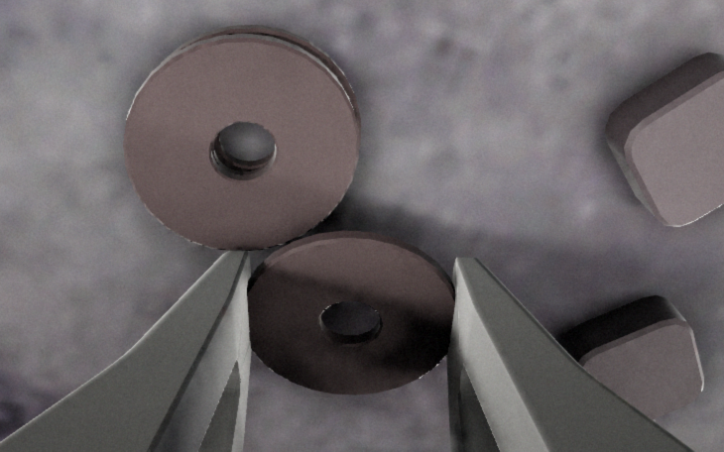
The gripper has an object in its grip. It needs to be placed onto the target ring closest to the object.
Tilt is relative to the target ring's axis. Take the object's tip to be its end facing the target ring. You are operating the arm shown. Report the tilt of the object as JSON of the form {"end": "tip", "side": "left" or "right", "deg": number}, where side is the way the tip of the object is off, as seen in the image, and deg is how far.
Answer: {"end": "tip", "side": "right", "deg": 11}
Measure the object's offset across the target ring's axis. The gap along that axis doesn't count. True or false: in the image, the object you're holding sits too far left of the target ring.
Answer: False
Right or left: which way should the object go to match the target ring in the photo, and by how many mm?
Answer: Left, 9.4 mm
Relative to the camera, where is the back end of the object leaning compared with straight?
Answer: Away from the camera
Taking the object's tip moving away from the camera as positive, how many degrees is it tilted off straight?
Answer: -7°
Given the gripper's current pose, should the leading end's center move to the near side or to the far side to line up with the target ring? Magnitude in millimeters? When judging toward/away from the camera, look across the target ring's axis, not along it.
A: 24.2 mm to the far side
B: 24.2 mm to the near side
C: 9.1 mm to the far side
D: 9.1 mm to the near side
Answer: B
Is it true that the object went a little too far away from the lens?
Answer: Yes
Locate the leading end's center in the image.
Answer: [350, 312]
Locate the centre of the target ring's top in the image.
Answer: [243, 152]
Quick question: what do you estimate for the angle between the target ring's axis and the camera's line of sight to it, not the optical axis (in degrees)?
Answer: 25
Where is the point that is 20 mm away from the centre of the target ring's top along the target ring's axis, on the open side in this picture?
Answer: [252, 233]
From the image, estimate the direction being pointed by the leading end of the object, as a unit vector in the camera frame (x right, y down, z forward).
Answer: [0.02, -0.62, 0.79]
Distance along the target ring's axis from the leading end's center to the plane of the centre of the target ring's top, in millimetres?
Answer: 4.6 mm
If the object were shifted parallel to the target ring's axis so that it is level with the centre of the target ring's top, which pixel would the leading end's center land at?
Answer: [345, 293]
